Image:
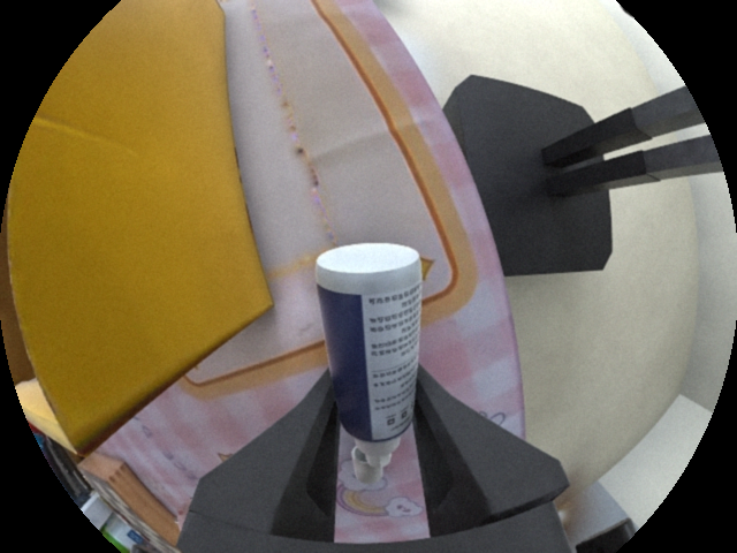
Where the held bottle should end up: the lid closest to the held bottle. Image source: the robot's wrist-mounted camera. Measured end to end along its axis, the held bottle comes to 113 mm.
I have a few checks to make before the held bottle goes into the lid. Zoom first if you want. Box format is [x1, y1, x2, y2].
[310, 390, 460, 540]
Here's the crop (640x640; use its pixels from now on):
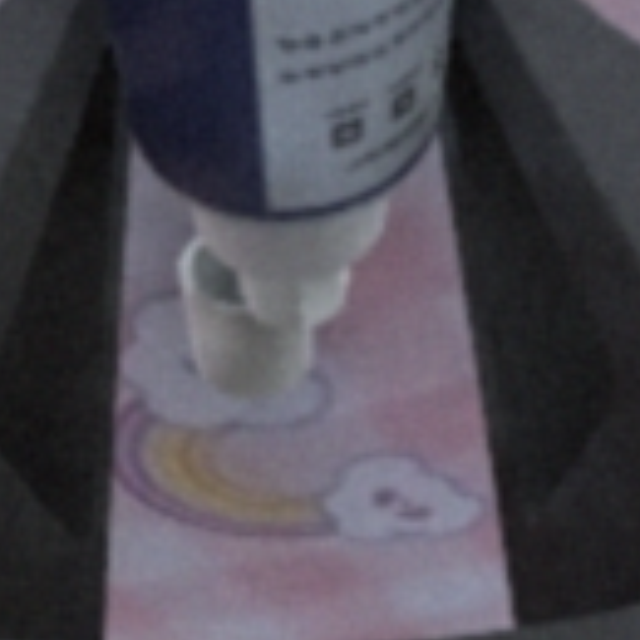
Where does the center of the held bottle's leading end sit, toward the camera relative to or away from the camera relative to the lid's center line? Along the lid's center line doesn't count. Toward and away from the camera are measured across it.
Toward
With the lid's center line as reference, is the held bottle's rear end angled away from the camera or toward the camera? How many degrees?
Toward, 14°
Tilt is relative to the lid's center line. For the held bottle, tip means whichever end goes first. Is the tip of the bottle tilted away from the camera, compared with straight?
Yes
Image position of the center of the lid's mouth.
(246, 265)
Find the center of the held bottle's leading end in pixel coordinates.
(294, 286)
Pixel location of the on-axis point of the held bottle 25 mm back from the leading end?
(289, 187)
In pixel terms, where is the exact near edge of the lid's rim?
(247, 304)
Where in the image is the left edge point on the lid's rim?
(189, 267)
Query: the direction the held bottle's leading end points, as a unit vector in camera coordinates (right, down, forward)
[0.05, 0.93, 0.36]
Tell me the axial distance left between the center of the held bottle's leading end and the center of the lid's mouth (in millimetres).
4.7 mm
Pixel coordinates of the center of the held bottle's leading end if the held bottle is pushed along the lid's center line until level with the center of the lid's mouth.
(295, 308)
